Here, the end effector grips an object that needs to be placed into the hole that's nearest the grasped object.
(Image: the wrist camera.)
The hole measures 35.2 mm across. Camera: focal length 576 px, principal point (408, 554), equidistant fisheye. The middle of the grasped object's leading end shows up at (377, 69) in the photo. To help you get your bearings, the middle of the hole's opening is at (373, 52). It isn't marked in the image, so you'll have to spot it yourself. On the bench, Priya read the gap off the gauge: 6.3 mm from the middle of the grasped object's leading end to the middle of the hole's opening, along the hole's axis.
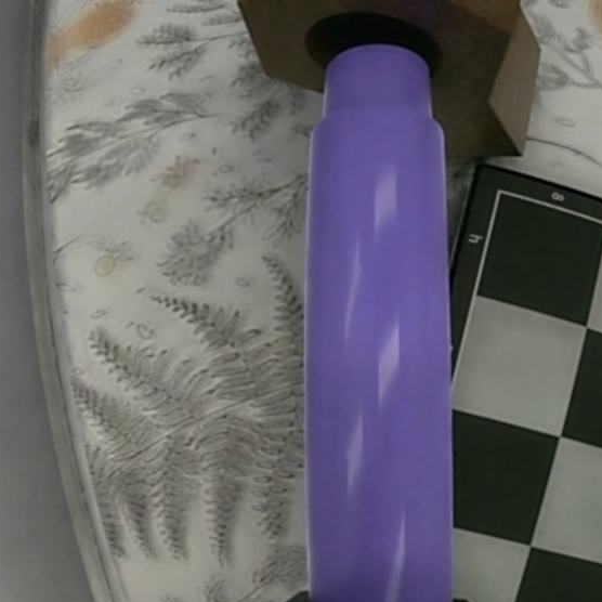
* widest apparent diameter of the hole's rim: 141 px
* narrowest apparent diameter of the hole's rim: 71 px
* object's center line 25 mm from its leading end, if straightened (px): (356, 151)
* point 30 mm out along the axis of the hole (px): (348, 147)
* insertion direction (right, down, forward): [0.18, -0.95, -0.25]

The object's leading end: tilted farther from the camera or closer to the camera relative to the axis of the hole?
farther

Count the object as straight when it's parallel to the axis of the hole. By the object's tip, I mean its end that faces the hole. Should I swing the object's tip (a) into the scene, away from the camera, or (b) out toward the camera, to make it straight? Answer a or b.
b

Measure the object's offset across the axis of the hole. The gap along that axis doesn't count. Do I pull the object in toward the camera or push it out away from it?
Push it out away from the camera, 1 mm.
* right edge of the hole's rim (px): (441, 67)
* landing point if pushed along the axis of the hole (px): (382, 51)

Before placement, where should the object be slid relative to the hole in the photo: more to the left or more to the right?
It should be slid more to the left.
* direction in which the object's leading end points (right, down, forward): [-0.01, -0.97, -0.23]

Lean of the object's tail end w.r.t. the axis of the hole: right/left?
right

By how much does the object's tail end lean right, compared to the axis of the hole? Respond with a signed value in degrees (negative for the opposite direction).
11
